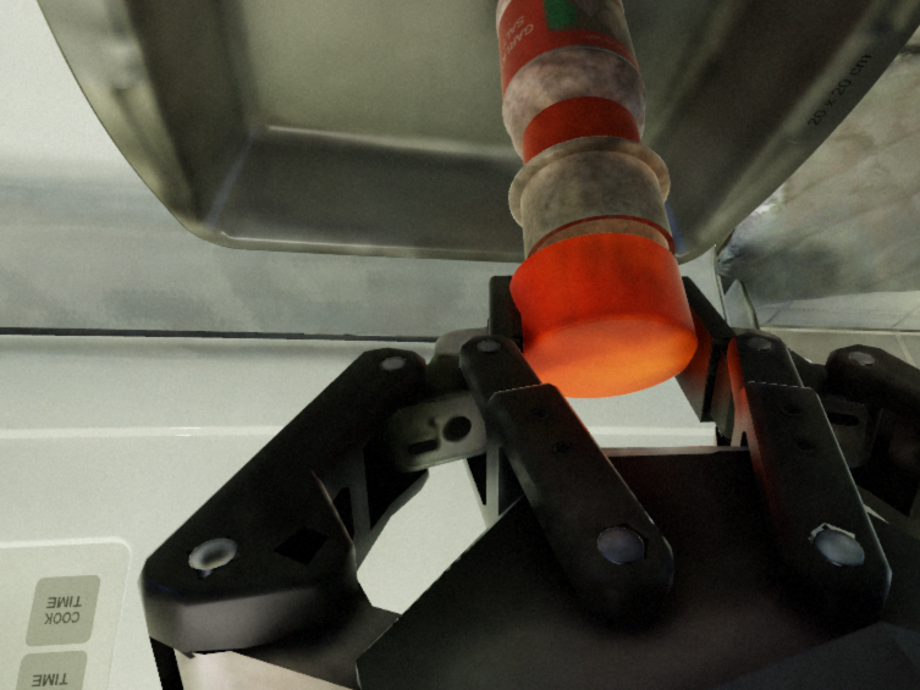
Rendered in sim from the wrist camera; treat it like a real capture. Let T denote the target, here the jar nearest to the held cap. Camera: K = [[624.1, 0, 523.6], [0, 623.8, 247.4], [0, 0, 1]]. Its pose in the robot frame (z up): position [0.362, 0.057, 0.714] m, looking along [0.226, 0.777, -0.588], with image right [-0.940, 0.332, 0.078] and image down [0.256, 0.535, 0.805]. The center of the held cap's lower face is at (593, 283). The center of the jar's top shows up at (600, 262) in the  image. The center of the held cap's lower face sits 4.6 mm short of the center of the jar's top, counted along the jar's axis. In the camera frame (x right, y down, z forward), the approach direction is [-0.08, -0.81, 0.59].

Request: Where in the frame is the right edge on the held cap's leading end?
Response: (678, 269)
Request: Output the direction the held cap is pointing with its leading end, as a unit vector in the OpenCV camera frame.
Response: [-0.07, -0.80, 0.59]
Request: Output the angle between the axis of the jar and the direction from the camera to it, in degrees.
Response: 56°
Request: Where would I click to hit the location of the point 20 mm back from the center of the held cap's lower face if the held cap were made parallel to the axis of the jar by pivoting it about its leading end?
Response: (605, 353)
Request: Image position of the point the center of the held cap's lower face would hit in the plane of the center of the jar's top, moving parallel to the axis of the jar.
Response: (591, 268)
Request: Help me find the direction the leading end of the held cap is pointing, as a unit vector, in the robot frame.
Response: [-0.01, 0.01, -1.00]
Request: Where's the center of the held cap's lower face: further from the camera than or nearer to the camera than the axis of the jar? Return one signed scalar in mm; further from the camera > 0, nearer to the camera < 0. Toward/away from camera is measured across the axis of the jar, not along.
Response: 2.3
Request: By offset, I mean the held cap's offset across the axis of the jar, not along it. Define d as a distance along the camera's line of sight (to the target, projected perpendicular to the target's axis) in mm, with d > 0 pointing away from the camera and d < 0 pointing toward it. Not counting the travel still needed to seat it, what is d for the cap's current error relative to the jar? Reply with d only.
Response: 2.3
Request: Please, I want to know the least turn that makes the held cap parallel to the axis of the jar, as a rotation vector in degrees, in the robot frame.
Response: [0, 0, 0]
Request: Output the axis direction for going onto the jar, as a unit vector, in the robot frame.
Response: [0.00, 0.00, -1.00]
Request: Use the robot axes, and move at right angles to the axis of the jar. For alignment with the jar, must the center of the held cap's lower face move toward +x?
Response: No
